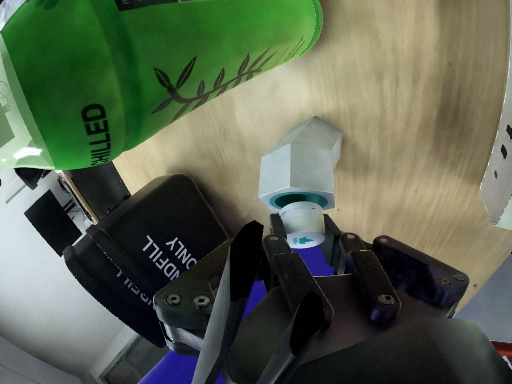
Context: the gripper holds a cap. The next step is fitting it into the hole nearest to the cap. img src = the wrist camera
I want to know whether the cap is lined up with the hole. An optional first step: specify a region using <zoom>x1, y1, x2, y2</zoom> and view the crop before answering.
<zoom>240, 160, 340, 260</zoom>
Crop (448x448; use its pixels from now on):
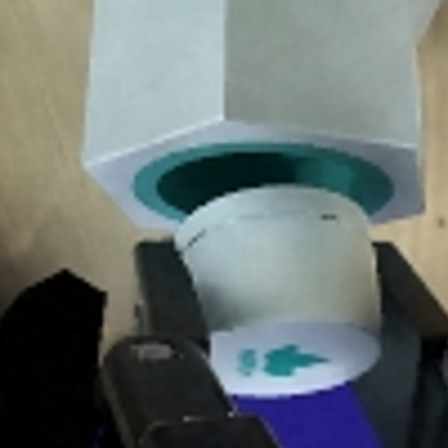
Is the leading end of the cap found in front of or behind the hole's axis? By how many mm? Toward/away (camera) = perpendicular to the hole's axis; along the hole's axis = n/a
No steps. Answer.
in front, 2.9 mm
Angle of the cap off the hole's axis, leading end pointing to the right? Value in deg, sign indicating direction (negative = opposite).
-5
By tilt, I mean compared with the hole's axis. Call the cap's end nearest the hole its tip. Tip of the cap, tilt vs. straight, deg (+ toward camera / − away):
-11°
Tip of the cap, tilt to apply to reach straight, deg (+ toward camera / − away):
11°
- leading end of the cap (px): (272, 235)
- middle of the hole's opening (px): (262, 192)
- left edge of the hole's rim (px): (155, 191)
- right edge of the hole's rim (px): (369, 193)
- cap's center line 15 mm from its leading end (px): (280, 326)
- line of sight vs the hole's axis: 70°
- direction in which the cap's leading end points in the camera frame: [0.02, -0.83, 0.55]
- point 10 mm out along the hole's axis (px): (261, 253)
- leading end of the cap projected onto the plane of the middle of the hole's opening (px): (273, 186)
